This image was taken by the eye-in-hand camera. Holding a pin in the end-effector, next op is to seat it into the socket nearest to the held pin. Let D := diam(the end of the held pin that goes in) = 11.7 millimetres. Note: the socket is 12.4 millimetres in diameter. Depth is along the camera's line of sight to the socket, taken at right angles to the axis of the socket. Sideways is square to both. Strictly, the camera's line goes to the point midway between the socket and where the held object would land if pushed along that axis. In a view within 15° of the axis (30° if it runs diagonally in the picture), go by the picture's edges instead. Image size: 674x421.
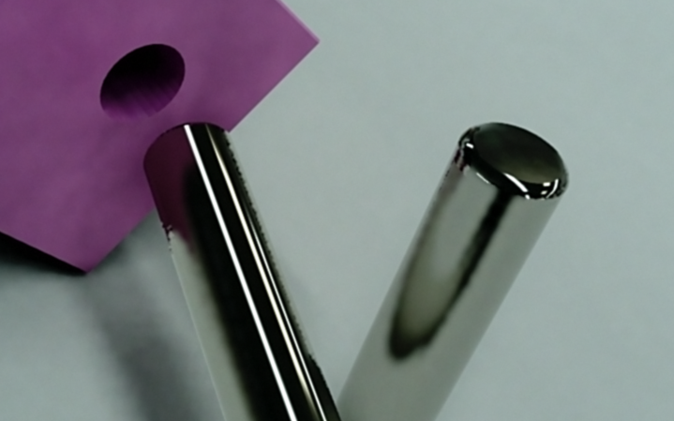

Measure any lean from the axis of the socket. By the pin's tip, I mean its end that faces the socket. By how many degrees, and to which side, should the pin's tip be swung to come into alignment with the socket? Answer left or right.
14 degrees, left
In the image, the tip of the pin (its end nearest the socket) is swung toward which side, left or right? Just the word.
right
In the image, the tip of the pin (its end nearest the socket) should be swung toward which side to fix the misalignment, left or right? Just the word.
left
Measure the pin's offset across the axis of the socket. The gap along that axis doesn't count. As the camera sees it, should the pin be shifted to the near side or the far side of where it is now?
the near side
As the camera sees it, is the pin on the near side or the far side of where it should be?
the far side
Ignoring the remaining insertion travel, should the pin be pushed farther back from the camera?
No.
